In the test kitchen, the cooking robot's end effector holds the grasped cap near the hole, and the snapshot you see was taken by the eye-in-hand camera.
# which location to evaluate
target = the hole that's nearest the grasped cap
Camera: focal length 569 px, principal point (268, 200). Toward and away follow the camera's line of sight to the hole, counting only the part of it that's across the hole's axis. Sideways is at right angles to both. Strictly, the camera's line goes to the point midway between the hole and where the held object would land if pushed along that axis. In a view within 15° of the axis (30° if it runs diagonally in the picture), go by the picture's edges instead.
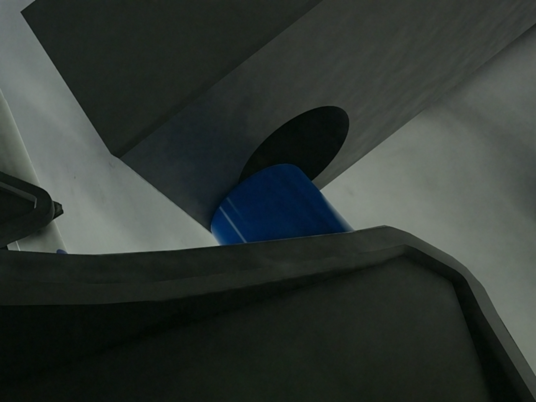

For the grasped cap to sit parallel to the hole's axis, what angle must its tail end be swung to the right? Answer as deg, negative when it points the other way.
0
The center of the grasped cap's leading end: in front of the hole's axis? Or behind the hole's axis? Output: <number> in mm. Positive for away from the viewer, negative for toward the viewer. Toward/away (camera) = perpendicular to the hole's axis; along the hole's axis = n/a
2.6
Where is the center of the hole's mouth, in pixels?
(295, 158)
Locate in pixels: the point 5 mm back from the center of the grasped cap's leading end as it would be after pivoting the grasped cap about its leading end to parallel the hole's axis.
(278, 231)
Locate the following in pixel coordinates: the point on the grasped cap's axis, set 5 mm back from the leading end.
(278, 231)
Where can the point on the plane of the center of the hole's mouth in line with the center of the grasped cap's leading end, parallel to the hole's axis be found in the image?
(256, 201)
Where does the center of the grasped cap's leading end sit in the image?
(256, 202)
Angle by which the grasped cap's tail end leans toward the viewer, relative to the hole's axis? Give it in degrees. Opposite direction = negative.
1
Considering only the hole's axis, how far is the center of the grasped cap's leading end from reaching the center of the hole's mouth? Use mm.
0.1 mm
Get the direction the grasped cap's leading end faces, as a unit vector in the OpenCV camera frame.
[-0.55, -0.71, 0.44]
